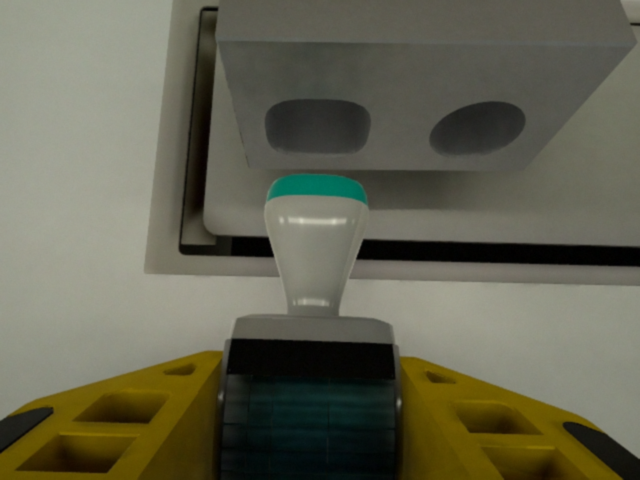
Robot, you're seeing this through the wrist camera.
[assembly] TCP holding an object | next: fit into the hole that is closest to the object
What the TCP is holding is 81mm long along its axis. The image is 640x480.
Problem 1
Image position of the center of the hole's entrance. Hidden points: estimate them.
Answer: (317, 131)
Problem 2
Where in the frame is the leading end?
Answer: (317, 188)
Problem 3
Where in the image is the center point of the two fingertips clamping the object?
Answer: (310, 372)
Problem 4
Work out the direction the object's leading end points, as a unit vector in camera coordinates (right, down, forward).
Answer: [0.03, -0.92, 0.40]
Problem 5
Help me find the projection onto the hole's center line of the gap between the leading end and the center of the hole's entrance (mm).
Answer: 17.8 mm
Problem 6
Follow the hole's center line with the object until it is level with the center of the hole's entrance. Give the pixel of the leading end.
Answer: (317, 135)
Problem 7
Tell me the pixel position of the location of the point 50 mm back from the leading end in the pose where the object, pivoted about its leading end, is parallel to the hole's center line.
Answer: (318, 378)
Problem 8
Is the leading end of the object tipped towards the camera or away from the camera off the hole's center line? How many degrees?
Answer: away, 1°
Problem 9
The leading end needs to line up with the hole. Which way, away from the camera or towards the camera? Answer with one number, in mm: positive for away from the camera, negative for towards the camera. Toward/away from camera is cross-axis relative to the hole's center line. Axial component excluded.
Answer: -1.9
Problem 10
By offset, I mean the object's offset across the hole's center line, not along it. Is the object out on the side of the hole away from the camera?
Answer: Yes
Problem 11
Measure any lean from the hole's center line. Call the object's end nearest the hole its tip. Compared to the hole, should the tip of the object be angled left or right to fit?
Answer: Left.
